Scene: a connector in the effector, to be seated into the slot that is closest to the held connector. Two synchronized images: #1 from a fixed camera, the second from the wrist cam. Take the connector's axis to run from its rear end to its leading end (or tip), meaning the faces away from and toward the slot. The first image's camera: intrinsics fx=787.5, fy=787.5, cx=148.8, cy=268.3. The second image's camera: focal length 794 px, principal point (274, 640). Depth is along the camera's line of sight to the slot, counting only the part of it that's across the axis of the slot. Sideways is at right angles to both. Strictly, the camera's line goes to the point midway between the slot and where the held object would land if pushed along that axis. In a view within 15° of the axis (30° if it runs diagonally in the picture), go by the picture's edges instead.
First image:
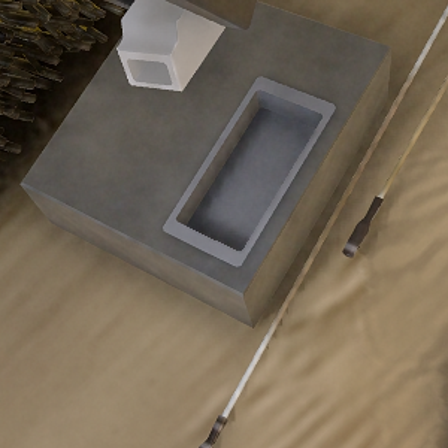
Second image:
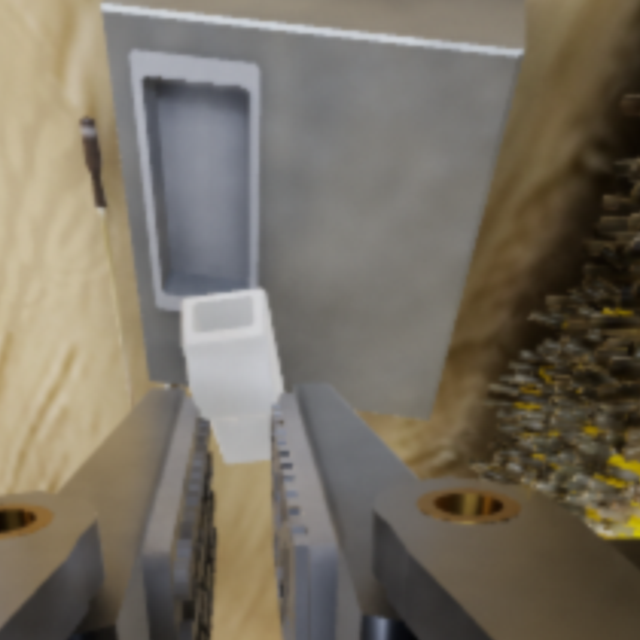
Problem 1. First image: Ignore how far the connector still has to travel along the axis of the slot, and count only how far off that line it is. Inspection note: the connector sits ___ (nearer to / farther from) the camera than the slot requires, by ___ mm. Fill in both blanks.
Farther from, 11.8 mm
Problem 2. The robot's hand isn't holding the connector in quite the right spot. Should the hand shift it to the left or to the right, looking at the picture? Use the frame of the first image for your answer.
It should shift it to the right.
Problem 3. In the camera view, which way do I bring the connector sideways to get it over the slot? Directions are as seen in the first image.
To the right
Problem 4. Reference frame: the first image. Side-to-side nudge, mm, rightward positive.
4.0 mm
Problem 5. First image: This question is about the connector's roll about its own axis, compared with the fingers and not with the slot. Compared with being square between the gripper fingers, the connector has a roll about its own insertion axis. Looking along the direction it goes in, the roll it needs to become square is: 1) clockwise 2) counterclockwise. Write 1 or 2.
1
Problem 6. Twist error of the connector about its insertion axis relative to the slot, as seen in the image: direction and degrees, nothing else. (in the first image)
counterclockwise 8.3°
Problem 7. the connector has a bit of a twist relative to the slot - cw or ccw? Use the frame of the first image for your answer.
ccw
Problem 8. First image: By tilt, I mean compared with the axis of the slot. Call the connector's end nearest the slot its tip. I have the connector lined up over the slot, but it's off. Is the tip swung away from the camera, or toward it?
Toward the camera.
